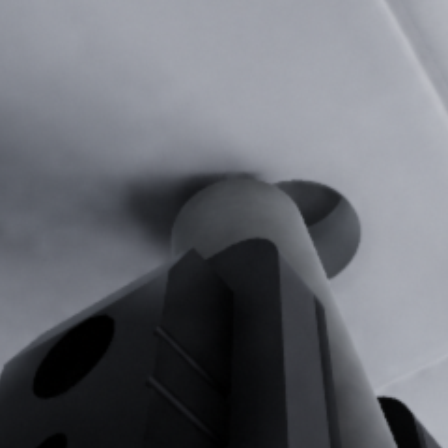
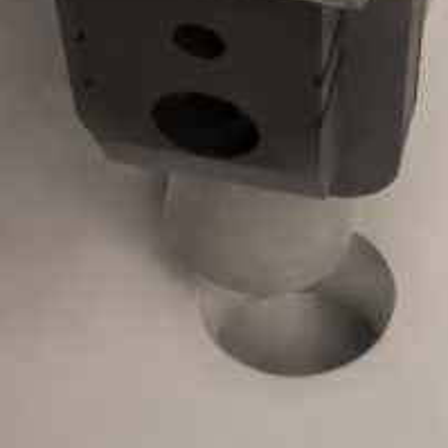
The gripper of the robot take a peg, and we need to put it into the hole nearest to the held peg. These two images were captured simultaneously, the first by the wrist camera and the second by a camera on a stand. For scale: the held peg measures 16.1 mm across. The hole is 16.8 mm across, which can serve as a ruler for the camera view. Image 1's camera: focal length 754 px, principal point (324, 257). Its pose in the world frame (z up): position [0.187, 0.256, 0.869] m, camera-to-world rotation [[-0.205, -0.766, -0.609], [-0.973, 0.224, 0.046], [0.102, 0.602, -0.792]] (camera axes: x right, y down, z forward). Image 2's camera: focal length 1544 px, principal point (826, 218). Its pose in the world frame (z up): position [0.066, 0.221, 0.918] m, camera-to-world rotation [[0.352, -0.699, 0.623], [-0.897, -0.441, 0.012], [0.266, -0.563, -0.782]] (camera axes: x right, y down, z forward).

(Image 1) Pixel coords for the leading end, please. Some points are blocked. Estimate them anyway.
(238, 236)
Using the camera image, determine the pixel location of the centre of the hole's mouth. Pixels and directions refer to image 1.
(293, 238)
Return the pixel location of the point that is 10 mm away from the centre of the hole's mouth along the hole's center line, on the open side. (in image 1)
(299, 288)
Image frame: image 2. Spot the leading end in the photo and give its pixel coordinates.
(259, 221)
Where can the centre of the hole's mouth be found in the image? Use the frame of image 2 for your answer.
(298, 292)
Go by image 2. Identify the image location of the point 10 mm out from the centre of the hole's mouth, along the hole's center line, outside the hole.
(298, 231)
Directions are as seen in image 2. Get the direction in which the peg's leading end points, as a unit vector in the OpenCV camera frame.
[-0.41, 0.54, 0.74]
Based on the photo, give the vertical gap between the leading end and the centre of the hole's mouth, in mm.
2.1 mm
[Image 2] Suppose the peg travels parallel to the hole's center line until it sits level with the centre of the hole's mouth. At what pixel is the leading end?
(260, 234)
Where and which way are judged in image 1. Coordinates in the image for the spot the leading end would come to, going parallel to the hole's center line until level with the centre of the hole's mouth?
(238, 226)
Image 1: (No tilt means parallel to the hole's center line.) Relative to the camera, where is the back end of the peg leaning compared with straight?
Toward the camera
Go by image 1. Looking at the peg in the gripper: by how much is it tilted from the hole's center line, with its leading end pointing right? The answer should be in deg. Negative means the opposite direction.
-7
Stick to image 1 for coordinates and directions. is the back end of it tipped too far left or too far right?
right
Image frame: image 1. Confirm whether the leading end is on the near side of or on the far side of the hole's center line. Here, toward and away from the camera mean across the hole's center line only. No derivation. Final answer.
Near side
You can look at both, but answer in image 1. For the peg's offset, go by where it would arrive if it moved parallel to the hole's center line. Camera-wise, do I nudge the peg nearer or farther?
farther
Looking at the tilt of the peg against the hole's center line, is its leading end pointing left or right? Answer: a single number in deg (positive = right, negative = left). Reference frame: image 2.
-9
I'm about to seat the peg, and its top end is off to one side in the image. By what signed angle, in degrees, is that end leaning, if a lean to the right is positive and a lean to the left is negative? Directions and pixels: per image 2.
9°
